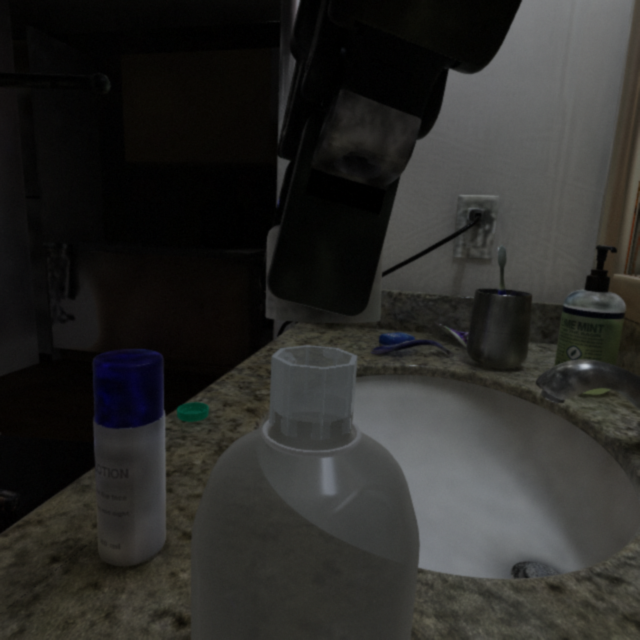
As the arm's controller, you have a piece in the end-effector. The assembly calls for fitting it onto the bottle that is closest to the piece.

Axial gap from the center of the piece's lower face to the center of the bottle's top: 11.3 mm
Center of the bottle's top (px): (315, 355)
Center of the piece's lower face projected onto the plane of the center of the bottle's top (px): (321, 361)
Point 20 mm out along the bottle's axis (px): (318, 280)
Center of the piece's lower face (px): (322, 317)
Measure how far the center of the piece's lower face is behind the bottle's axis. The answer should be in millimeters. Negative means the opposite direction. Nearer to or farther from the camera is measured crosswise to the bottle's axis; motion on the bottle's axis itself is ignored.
-5.2
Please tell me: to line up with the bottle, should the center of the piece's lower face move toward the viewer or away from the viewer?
Away
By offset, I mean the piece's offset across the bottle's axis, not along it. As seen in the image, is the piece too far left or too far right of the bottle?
Too far right
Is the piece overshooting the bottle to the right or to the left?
right
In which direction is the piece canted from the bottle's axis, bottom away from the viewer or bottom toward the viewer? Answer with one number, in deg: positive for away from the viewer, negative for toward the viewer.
-7
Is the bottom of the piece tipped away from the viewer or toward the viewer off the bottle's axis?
Toward
